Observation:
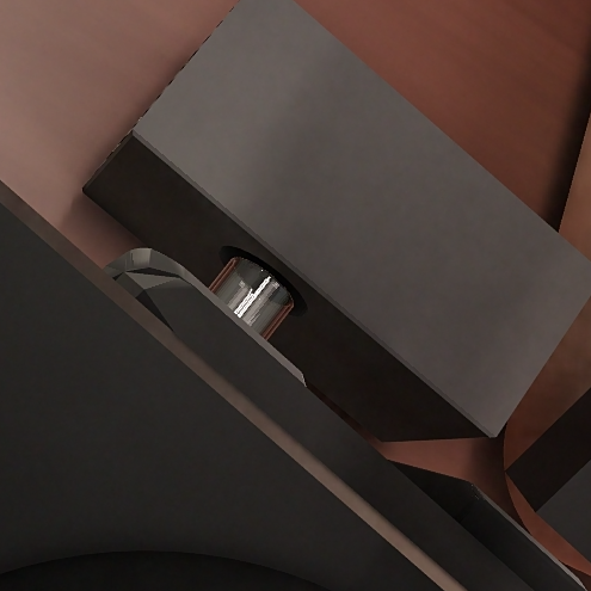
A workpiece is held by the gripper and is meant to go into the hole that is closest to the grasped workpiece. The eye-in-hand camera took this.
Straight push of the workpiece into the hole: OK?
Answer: Yes. It's lined up and straight, so push it straight in.
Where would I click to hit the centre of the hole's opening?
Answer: (262, 281)
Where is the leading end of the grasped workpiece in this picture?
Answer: (262, 282)
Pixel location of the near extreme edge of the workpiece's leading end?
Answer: (269, 272)
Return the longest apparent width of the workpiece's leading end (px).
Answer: 78 px
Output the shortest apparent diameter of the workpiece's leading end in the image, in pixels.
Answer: 23 px
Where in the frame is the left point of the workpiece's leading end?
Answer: (231, 258)
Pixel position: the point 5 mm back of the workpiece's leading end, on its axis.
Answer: (242, 307)
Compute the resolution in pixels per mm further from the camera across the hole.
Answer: 2.0
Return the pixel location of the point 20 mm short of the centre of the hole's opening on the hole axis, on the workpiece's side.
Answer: (184, 384)
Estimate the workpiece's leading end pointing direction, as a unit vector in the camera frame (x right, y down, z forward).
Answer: [0.61, -0.75, 0.26]
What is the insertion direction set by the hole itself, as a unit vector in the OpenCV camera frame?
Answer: [0.59, -0.76, 0.27]
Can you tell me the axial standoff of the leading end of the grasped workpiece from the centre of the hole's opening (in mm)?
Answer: 0.2 mm
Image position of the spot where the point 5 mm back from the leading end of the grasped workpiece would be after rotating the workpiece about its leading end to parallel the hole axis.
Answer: (243, 307)
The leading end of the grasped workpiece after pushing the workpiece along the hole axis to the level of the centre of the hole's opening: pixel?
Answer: (263, 281)
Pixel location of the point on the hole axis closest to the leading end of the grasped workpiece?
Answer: (261, 282)
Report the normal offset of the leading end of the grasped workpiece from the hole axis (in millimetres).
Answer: 0.2 mm
